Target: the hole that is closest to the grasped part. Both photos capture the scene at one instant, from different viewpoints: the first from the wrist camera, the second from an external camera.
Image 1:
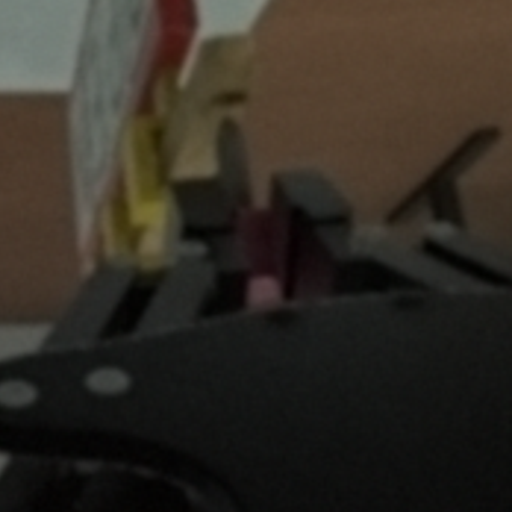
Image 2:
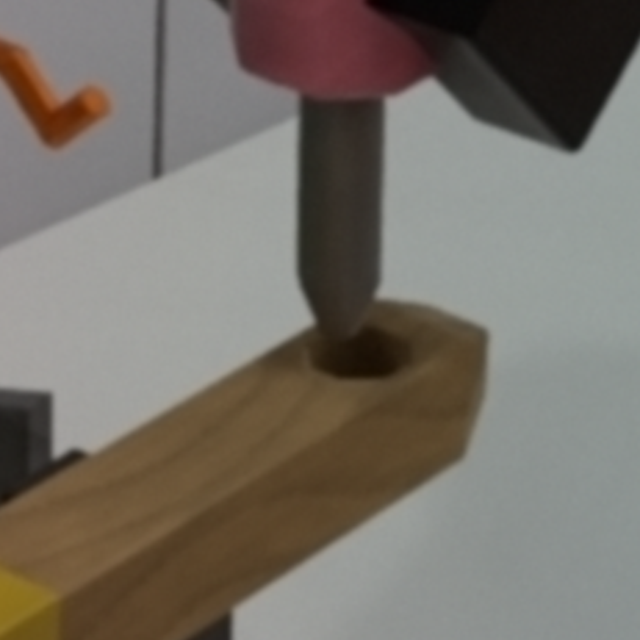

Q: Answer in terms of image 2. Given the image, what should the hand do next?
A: Shift the grasped part 1 mm to the right and 2 mm further from the camera. Then slide it straight in.
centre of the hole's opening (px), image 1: (226, 98)
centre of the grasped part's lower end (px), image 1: (227, 117)
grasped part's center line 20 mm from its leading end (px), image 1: (240, 226)
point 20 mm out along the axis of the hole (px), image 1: (243, 207)
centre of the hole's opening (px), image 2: (356, 354)
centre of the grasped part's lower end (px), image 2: (337, 334)
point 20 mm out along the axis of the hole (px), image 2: (369, 69)
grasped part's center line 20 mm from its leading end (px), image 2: (343, 41)
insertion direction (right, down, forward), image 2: [-0.10, 0.86, 0.50]
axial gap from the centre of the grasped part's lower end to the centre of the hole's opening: 3 mm
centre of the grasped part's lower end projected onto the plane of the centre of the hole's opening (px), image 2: (335, 369)
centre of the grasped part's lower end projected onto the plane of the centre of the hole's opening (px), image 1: (225, 104)
